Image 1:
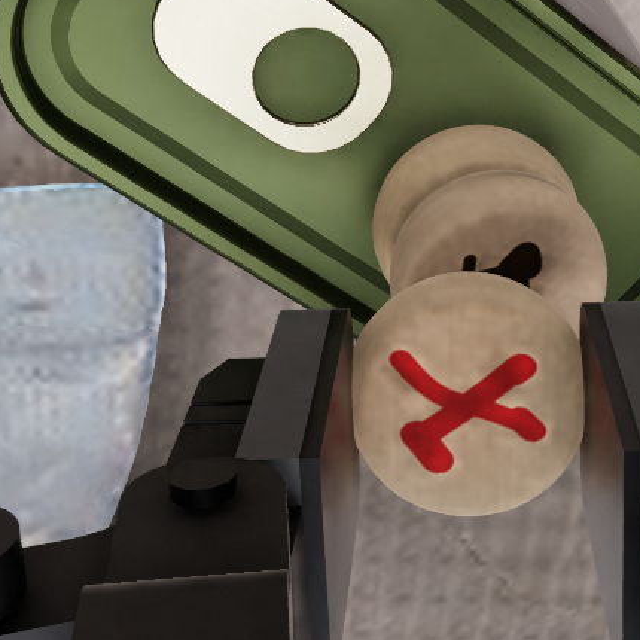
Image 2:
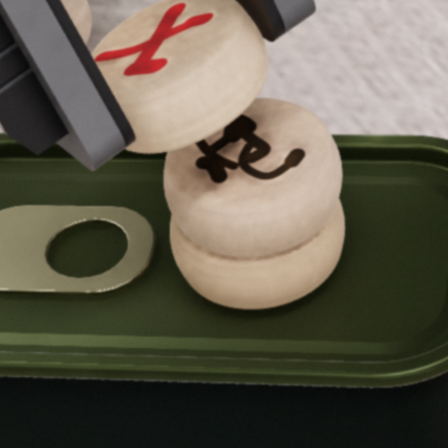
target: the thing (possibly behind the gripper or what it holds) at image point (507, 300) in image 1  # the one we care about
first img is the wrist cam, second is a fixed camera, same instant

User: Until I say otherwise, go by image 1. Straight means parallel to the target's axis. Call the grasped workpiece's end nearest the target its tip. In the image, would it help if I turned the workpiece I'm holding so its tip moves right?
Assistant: No
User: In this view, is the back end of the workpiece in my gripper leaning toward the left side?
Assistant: Yes
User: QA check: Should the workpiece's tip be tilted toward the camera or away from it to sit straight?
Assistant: The tip should be tilted 16.9° toward the camera.
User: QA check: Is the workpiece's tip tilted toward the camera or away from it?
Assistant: The tip is tilted 16.9° away from the camera.
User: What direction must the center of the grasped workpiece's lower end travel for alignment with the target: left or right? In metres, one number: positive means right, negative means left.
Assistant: 0.0067
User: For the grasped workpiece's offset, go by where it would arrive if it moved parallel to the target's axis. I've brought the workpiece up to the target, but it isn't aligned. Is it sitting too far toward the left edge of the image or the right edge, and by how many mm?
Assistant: The left edge, 6.7 mm
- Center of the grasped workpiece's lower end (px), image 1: (467, 375)
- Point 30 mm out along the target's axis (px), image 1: (570, 471)
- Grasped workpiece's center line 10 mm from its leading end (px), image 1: (468, 412)
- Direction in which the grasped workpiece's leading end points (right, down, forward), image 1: [0.00, -0.29, 0.96]
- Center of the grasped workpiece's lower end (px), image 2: (191, 100)
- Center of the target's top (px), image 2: (247, 149)
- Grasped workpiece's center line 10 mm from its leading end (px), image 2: (159, 42)
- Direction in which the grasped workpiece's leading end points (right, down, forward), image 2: [0.42, 0.76, 0.50]
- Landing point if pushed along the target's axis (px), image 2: (205, 171)
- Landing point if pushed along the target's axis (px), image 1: (446, 307)
